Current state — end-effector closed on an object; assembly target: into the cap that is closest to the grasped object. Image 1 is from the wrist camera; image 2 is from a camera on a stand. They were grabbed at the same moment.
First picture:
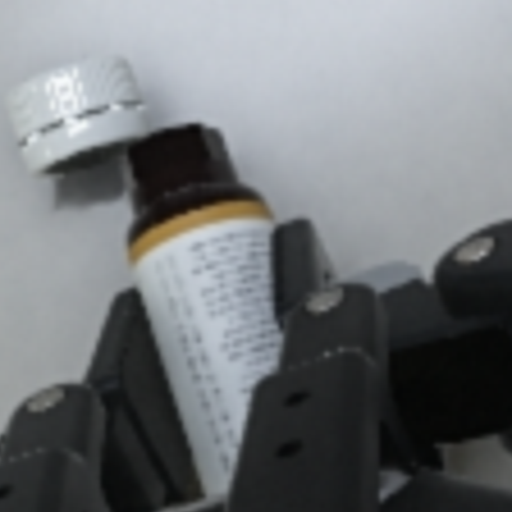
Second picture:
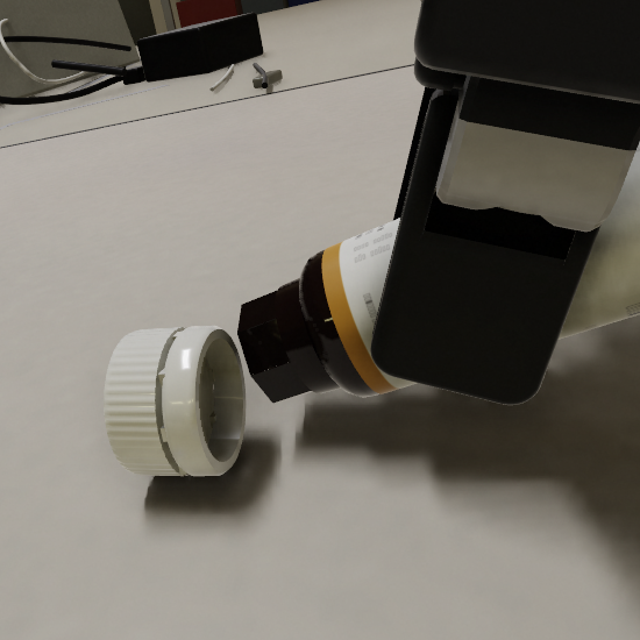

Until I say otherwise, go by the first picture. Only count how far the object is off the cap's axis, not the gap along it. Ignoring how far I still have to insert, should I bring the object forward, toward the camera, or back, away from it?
I should bring it back.

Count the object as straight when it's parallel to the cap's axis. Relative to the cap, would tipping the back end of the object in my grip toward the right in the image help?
Yes

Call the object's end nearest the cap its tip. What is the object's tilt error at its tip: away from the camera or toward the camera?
The tip is off by 17° away from the camera.

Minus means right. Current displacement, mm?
-13 mm
